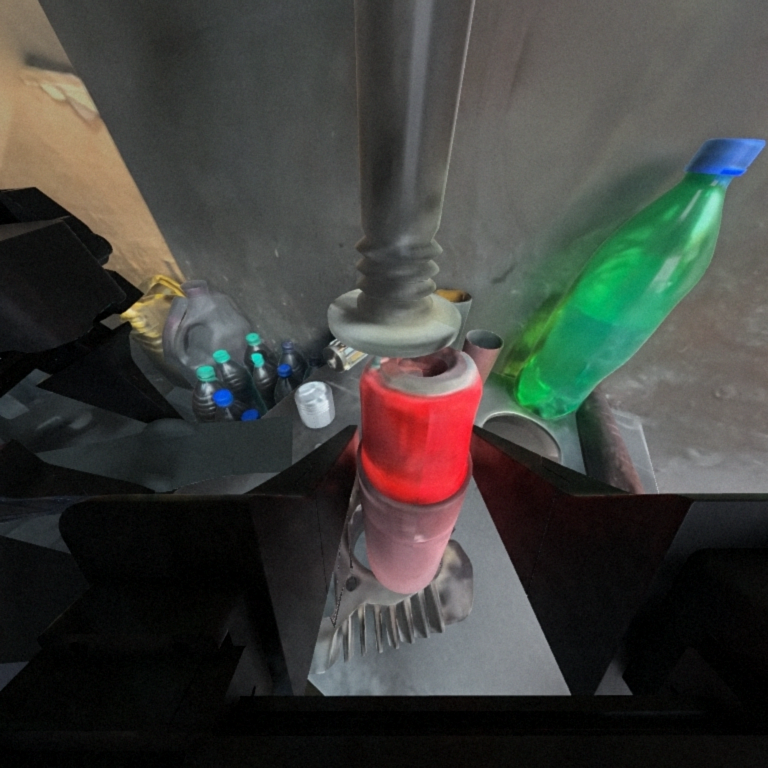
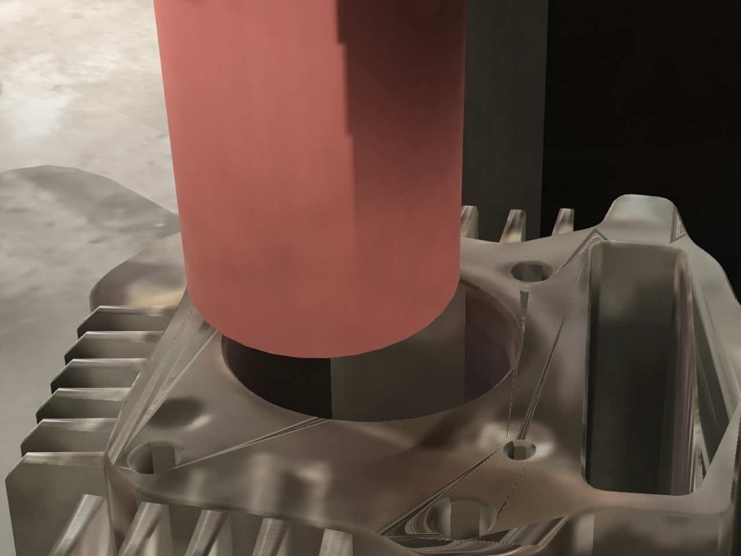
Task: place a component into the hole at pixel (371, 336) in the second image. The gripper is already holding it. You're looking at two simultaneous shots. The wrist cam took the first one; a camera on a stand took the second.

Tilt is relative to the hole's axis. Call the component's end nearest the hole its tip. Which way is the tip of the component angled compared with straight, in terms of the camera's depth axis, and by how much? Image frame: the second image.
Away from the camera, 8°
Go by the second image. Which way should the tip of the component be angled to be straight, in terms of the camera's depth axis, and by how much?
Toward the camera, 8°
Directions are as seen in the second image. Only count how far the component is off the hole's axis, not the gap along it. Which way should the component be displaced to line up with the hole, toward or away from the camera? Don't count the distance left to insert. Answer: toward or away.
toward
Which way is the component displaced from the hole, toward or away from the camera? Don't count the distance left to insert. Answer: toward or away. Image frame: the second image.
away
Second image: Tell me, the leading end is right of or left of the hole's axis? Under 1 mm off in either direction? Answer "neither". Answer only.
Left
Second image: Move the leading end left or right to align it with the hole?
Right
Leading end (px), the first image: (403, 547)
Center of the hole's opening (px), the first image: (383, 529)
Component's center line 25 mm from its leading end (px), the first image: (404, 530)
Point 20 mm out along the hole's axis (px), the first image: (385, 520)
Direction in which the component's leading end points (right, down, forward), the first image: [0.00, 0.81, 0.59]
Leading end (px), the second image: (323, 269)
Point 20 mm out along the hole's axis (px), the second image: (369, 227)
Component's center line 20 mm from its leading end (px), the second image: (318, 171)
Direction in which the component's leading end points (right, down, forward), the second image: [0.02, 0.79, 0.61]
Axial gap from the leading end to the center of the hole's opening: 5 mm
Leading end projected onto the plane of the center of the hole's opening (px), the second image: (324, 292)
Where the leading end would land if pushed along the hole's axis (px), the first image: (402, 549)
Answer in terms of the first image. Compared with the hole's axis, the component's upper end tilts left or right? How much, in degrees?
2° left
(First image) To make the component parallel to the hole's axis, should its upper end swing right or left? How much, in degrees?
2° right
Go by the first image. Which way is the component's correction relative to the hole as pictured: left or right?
Left
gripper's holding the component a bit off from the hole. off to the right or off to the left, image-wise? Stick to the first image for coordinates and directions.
to the right
